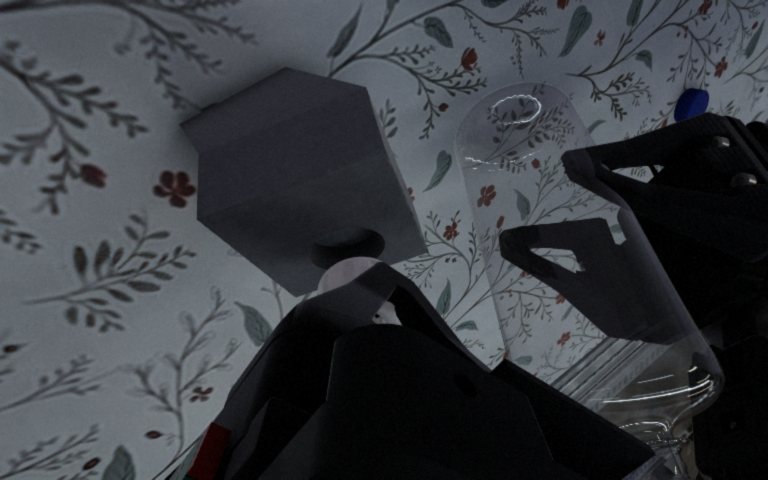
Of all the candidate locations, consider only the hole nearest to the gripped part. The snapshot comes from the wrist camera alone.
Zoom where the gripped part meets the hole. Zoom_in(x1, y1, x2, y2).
zoom_in(260, 180, 430, 350)
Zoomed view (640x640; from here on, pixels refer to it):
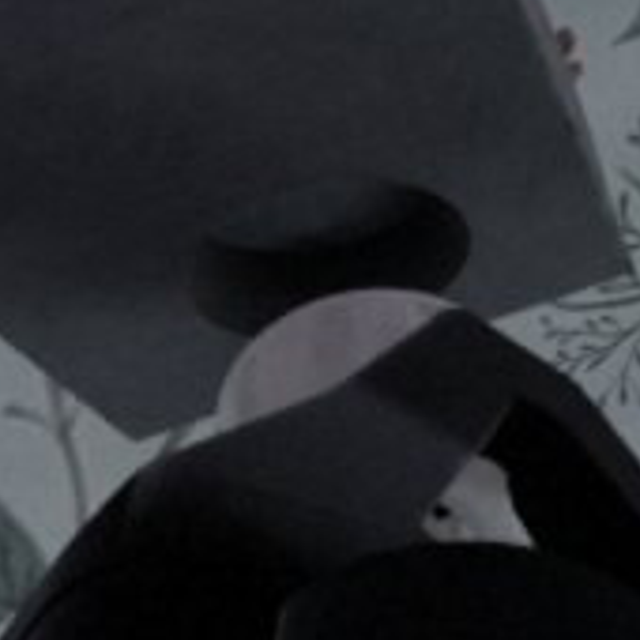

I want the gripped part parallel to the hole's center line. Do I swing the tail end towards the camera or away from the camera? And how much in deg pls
25 degrees away

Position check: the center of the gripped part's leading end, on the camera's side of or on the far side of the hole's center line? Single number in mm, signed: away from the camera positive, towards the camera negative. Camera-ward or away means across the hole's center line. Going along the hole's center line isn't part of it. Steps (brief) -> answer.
Leading end at (372, 417), hole at (329, 266)
Gap along the axis ≈ 19.5 mm
Pushed straight in, it lands at (336, 241)
Its miss has a component of 23.1 px towards the camera
Scale that way ≈ 5.41 px/mm
Offset = 23.1 / 5.41 = 4.3 mm
=> -4.3
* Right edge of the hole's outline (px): (470, 237)
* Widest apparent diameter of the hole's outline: 290 px
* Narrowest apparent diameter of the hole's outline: 153 px
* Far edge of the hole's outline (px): (344, 335)
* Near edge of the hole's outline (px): (312, 185)
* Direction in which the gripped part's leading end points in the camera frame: [-0.15, -0.52, 0.84]
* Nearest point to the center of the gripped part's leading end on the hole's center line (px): (364, 439)
